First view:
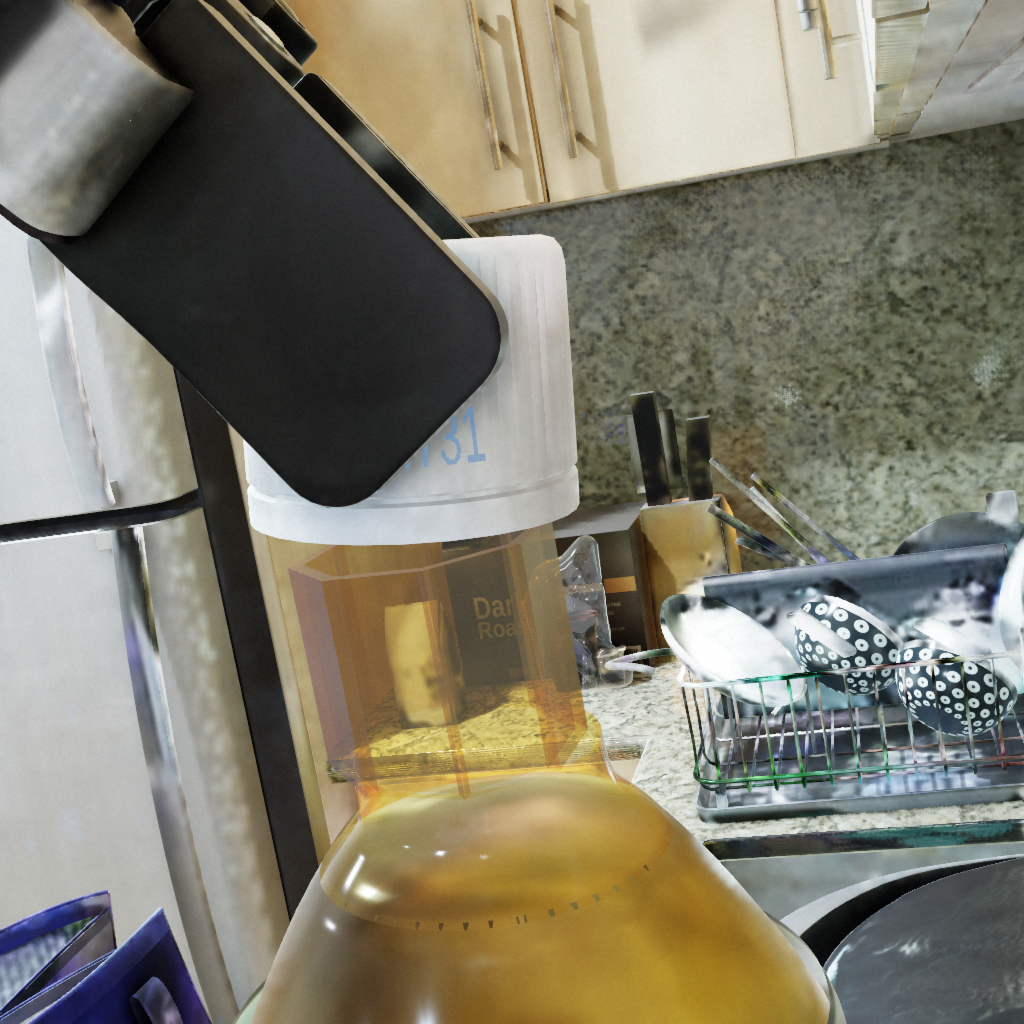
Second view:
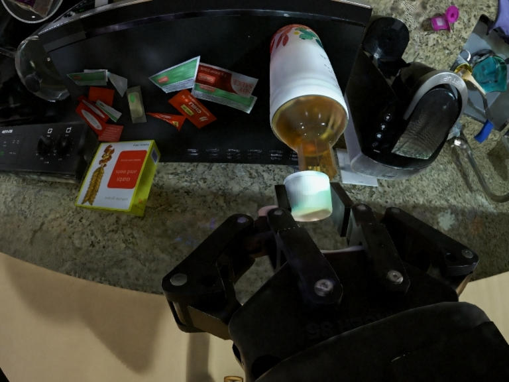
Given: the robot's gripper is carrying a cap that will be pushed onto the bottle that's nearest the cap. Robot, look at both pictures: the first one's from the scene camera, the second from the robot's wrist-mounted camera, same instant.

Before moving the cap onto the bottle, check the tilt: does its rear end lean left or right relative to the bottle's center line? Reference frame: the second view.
Left
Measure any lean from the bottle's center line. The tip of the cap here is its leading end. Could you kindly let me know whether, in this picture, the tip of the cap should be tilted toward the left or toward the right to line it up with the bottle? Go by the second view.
The tip should be tilted toward the left.
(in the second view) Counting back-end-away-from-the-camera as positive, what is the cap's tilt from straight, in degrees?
6 degrees
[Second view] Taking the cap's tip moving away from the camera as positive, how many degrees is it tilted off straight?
-6°
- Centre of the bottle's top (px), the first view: (419, 542)
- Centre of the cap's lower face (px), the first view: (415, 510)
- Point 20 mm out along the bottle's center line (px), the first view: (382, 345)
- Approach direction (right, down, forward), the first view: [0.17, 0.97, 0.17]
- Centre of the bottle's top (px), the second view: (318, 174)
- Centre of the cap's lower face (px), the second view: (306, 181)
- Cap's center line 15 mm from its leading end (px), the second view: (307, 201)
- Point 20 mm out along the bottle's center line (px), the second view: (321, 199)
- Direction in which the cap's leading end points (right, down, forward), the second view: [0.03, -0.91, 0.41]
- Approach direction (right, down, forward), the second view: [0.03, -0.86, 0.51]
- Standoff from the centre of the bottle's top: 5 mm
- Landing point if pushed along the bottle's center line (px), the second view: (305, 175)
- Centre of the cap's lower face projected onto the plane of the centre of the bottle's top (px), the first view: (424, 558)
